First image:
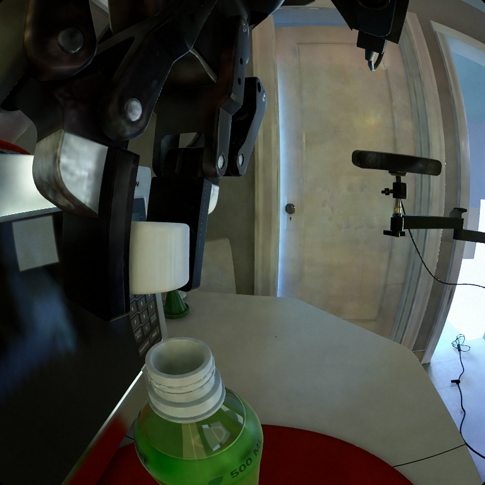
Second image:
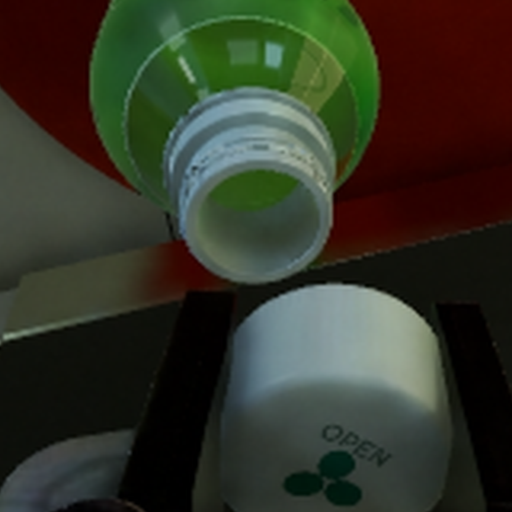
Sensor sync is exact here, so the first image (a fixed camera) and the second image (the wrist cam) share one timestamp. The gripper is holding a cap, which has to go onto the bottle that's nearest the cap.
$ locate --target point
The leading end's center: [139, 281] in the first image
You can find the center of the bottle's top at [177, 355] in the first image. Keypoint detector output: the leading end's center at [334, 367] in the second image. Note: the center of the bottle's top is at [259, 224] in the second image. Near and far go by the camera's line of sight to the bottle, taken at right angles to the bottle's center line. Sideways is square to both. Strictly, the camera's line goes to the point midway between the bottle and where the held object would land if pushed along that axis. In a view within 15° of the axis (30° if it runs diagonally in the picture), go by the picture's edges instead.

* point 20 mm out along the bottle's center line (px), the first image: [169, 308]
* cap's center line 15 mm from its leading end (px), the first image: [139, 230]
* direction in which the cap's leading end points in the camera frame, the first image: [-0.04, 1.00, 0.05]
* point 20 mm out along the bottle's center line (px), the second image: [270, 296]
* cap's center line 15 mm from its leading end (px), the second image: [333, 453]
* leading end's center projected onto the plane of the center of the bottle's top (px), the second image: [304, 242]
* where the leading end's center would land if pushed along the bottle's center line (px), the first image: [156, 364]

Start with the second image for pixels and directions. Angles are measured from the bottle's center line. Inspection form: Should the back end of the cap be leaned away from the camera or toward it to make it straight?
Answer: The back end should be leaned 2° away from the camera.

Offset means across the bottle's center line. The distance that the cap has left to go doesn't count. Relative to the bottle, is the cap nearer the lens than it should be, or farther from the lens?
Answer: Farther

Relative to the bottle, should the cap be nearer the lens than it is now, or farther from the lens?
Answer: Nearer

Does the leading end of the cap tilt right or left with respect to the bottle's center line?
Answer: right

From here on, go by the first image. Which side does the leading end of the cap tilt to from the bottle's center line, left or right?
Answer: left

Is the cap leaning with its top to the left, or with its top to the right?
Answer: Top to the right
